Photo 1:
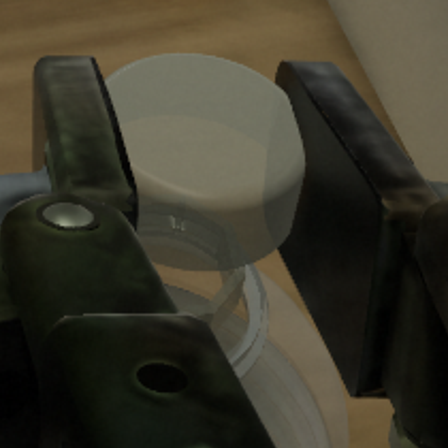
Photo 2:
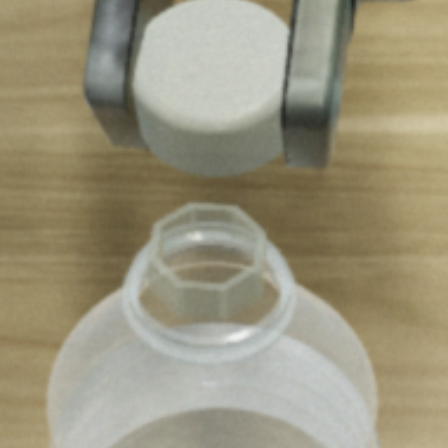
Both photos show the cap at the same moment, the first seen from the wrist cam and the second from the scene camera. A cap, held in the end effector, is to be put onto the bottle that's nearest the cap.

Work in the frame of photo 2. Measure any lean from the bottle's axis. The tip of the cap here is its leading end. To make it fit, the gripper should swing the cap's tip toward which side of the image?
Left
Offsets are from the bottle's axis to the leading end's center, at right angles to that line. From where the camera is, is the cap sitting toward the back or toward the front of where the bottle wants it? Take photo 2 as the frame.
back
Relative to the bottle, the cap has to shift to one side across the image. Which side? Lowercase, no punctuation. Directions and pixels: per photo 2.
left
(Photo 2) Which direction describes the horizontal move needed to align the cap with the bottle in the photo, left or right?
Left
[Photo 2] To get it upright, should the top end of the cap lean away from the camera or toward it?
away
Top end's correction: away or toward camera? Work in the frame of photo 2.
away
